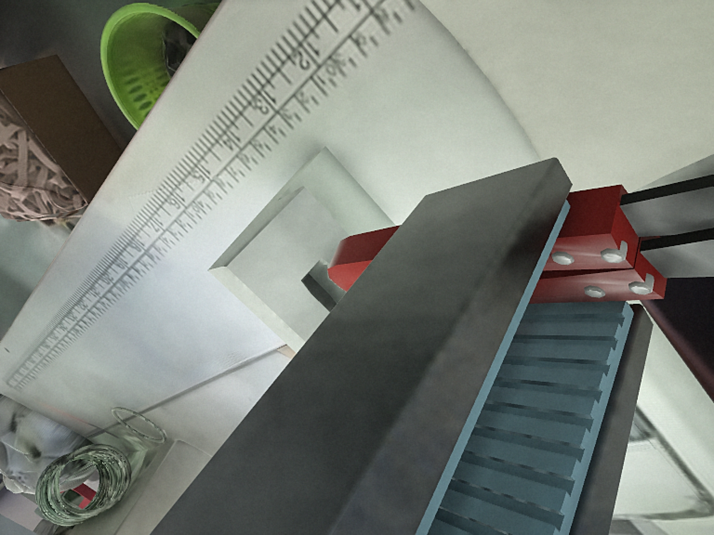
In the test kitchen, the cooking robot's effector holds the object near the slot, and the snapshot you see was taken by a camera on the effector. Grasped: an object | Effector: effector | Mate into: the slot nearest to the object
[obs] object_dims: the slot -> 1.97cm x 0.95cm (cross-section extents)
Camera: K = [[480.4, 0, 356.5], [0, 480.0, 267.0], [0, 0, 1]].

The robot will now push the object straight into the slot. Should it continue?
Not yet. Tilt the object's back end 11° nearer to the camera, pivoting on its leading end. Roll it 14° clockwise, as seen from its back end. Move the object 4.9 mm toward the bottom of the picture and 1.9 mm further from the camera. Then guide it straight in.
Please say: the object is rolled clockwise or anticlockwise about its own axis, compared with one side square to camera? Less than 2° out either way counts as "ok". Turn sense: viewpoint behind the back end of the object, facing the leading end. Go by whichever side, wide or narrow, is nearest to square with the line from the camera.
Clockwise
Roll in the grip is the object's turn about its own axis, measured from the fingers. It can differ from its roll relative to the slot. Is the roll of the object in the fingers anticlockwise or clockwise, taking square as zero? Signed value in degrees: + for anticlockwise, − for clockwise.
+12
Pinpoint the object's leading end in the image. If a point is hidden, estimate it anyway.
(347, 275)
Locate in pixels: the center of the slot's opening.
(336, 294)
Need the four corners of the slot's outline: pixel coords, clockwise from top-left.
(322, 256), (371, 306), (350, 332), (299, 282)
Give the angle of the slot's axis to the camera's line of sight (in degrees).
23
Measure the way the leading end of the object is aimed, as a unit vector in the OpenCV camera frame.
[-0.60, 0.07, 0.80]
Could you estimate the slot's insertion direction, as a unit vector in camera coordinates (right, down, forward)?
[-0.43, 0.04, 0.90]
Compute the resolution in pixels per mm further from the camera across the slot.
3.4
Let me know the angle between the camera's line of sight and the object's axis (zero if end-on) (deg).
36
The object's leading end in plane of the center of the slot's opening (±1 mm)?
No
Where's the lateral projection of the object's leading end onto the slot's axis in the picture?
(355, 294)
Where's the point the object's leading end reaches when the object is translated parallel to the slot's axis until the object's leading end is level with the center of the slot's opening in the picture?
(329, 276)
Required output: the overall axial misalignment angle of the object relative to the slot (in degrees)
12
